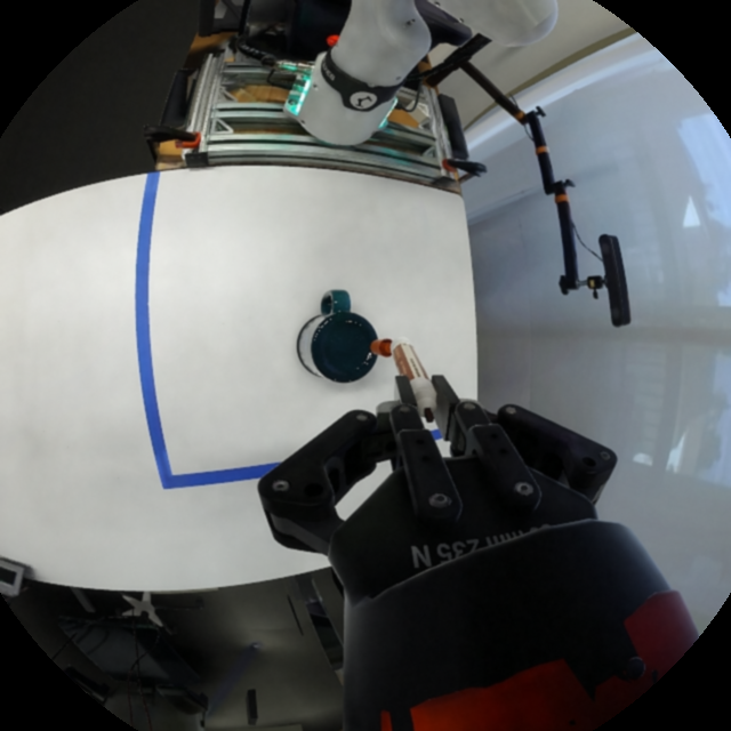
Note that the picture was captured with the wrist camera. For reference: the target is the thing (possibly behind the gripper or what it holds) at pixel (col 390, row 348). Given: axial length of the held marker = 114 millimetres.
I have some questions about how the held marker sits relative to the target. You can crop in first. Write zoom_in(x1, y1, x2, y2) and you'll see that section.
zoom_in(310, 290, 430, 410)
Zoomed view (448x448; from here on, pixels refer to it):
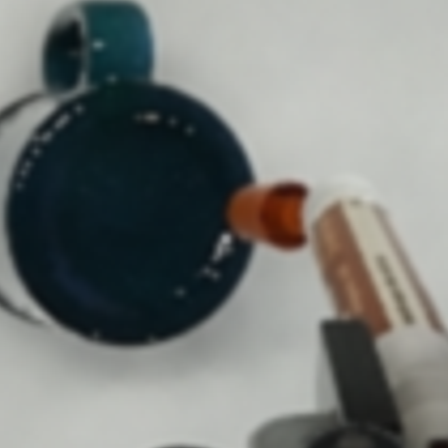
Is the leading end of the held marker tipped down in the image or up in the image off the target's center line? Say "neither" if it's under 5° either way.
up
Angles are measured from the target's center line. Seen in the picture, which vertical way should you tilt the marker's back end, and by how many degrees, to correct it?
Up, 17.8°
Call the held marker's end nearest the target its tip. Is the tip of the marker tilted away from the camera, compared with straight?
Yes
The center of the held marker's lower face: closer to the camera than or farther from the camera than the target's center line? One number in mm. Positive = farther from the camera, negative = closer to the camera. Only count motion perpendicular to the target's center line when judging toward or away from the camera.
-7.9
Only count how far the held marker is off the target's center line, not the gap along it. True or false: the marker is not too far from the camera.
True
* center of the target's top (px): [300, 216]
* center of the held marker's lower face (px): [342, 212]
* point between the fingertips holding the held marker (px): [406, 377]
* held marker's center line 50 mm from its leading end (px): [378, 299]
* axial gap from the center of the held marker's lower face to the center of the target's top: 33.9 mm
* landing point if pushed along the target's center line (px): [273, 208]
